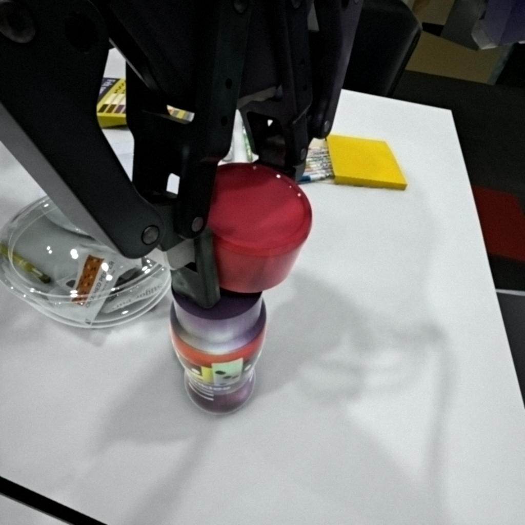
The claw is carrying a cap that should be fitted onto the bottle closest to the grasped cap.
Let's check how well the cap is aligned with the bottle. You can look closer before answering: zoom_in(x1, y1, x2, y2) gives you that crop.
zoom_in(140, 140, 380, 380)
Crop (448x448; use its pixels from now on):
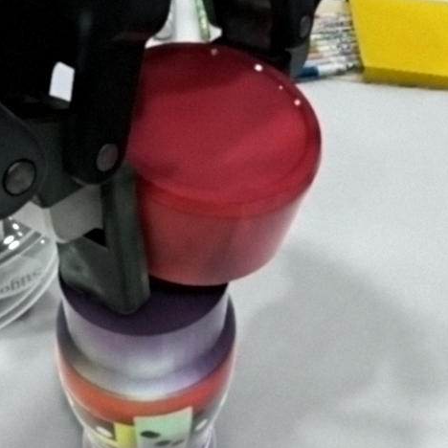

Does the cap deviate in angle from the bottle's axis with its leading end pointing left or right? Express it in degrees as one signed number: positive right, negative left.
-6.7

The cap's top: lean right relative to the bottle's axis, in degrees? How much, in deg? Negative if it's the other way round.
6.7

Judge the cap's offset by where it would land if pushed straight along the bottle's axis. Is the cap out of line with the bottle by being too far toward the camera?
No

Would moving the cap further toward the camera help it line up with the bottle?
Yes

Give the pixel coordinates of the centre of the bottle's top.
(145, 263)

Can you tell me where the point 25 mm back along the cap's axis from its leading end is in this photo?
(209, 119)

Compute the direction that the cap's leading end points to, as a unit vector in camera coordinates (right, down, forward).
[-0.20, 0.62, 0.76]

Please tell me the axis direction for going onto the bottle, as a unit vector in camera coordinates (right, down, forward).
[-0.08, 0.69, 0.72]

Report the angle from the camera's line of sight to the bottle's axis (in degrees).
40.3°

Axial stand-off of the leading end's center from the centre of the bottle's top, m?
0.0113 m

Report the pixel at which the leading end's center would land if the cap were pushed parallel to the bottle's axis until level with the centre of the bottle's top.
(190, 228)

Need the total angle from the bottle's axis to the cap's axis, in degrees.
8.4°

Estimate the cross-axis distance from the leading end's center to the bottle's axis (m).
0.0163 m
